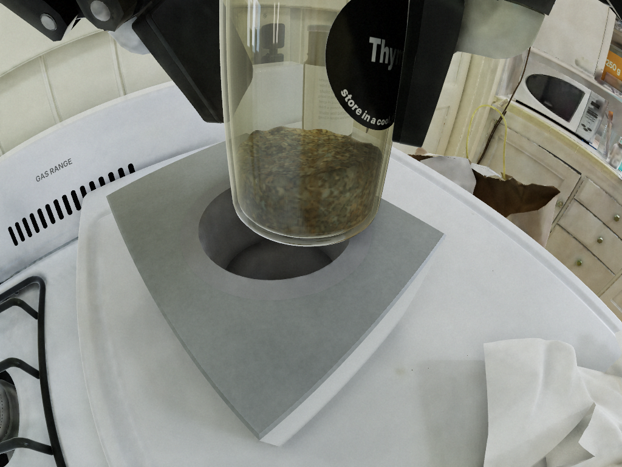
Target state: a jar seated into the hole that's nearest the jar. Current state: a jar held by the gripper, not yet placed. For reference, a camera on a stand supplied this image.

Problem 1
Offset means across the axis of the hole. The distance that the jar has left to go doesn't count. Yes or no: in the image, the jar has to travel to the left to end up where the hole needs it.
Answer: Yes
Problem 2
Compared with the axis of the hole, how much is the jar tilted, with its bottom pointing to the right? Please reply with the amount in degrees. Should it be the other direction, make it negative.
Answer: -1
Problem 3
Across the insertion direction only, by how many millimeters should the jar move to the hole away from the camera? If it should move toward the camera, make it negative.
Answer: -3.0 mm
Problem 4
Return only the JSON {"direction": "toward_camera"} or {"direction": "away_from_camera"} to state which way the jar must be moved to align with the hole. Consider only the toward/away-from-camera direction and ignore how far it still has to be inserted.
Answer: {"direction": "toward_camera"}
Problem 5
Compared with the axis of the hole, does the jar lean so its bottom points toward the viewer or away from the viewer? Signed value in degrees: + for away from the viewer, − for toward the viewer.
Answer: -4
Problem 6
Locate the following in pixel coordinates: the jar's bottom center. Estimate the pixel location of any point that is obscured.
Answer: (305, 206)
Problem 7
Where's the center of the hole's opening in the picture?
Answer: (275, 216)
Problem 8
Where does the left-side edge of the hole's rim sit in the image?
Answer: (200, 219)
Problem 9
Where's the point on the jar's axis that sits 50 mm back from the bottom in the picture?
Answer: (314, 30)
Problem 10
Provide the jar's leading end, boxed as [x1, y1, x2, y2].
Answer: [240, 176, 370, 250]
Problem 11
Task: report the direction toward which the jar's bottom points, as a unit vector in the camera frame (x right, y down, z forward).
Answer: [-0.05, 0.77, 0.63]
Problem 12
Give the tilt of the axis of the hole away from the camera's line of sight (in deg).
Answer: 50 degrees
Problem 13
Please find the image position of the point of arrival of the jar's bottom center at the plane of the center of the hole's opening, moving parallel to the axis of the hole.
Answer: (305, 209)
